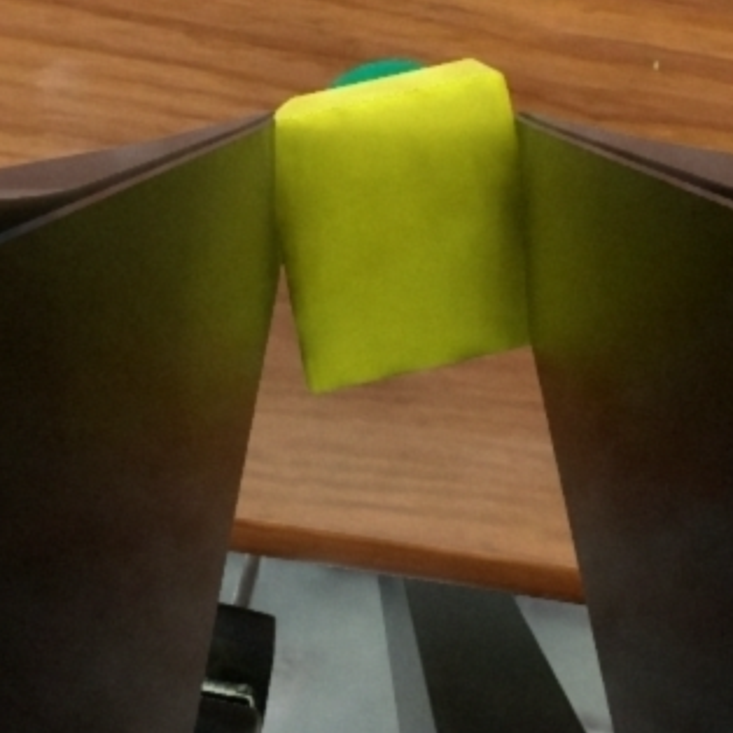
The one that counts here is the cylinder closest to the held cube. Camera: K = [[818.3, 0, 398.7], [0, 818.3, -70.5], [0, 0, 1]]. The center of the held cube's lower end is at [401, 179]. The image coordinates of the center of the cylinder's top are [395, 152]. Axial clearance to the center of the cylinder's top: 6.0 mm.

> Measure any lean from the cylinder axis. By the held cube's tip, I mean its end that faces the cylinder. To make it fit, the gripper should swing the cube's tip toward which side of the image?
Left
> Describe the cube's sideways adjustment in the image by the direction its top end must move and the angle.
Right, 2.9°
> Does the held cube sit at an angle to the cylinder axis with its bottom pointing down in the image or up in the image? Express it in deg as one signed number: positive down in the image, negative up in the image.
-17.0
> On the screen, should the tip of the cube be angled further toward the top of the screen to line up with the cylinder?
No
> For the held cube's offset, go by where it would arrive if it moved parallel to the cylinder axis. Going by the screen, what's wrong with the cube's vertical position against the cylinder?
It's low
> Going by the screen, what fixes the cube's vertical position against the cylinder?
Bring it higher
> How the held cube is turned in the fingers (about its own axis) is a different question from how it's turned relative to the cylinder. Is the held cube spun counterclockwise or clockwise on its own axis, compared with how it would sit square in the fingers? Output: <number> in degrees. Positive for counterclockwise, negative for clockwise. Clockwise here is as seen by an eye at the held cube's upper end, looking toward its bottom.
11.5
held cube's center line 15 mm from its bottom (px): [403, 204]
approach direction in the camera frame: [-0.06, 0.37, 0.93]
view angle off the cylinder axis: 7.5°
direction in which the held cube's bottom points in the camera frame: [-0.01, 0.09, 1.00]
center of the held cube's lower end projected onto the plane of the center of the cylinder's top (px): [399, 183]
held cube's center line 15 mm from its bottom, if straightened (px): [409, 168]
